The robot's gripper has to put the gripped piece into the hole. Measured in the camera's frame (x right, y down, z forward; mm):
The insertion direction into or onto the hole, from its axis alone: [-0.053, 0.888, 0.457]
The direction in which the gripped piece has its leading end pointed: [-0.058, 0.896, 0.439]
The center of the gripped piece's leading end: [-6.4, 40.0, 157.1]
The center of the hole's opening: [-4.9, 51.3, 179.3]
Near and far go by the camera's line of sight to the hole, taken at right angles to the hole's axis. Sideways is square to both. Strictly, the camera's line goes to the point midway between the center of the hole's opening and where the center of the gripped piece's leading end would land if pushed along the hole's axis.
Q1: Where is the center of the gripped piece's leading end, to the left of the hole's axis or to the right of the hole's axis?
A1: Left

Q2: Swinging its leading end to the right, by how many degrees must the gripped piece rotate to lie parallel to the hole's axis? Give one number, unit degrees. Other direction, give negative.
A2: 0

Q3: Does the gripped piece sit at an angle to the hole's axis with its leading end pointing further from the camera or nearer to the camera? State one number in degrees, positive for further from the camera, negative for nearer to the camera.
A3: -1

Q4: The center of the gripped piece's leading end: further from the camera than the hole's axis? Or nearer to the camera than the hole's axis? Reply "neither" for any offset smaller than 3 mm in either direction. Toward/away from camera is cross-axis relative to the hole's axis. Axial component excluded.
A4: Nearer
